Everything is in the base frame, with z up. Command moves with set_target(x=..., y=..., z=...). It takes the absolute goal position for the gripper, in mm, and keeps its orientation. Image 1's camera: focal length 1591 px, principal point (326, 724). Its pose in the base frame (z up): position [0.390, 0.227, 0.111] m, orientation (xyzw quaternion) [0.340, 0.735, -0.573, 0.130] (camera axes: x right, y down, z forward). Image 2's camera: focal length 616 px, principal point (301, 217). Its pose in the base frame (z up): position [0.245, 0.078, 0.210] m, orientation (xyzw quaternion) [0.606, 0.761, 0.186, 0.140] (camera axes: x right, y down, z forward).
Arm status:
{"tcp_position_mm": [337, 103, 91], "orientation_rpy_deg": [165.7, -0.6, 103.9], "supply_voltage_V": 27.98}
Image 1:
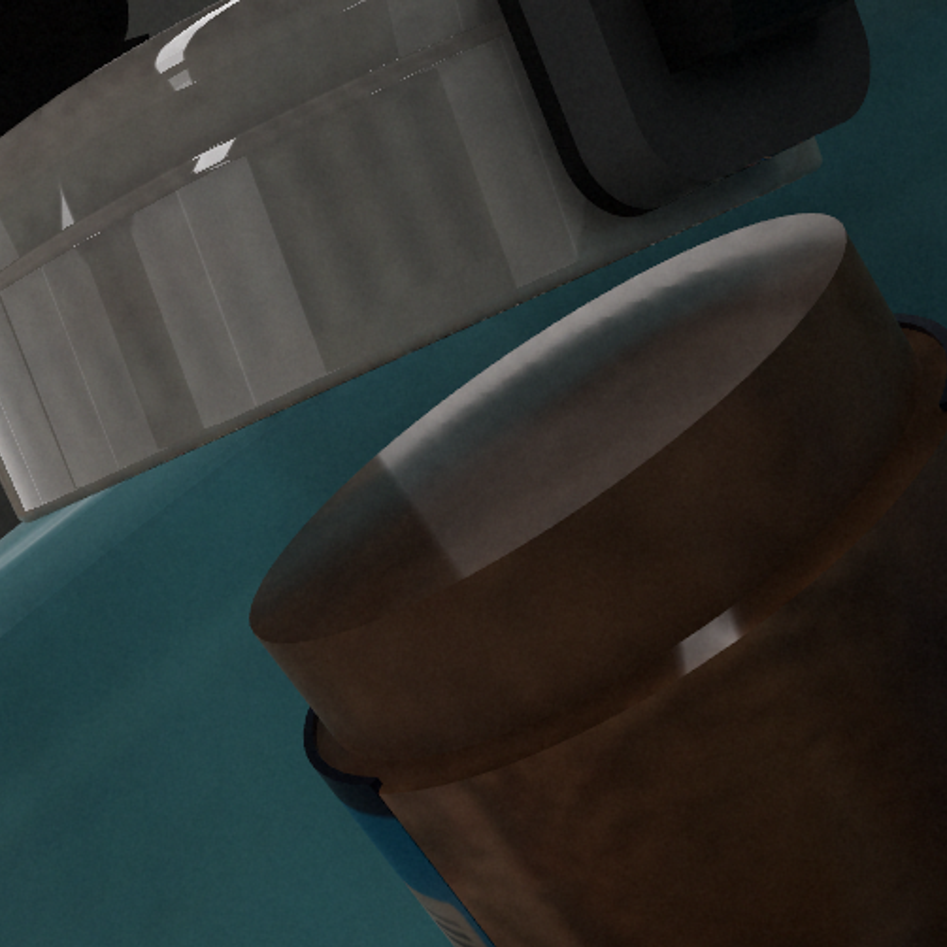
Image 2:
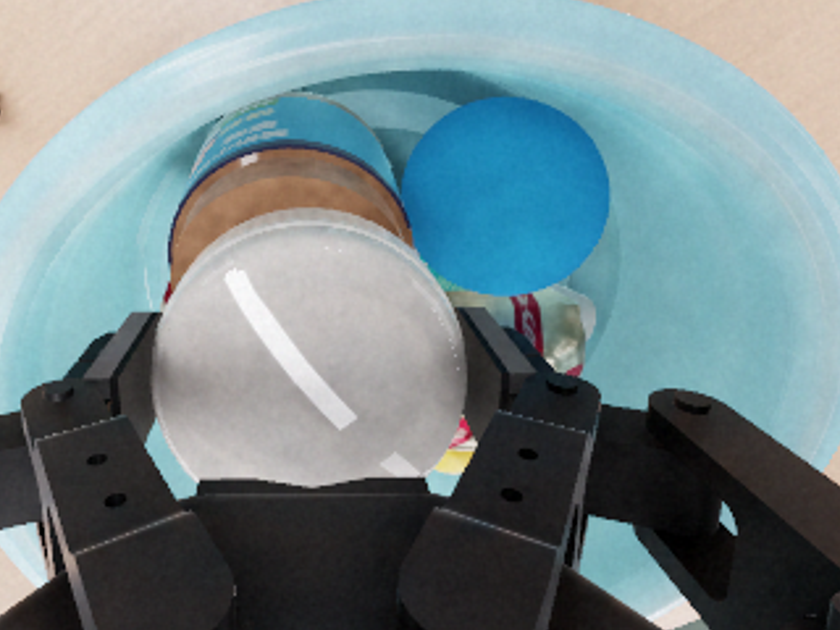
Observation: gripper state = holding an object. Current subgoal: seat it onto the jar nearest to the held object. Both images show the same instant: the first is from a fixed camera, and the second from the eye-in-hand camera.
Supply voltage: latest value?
27.98 V

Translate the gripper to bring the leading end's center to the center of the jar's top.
set_target(x=329, y=97, z=78)

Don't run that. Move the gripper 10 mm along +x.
set_target(x=347, y=103, z=91)
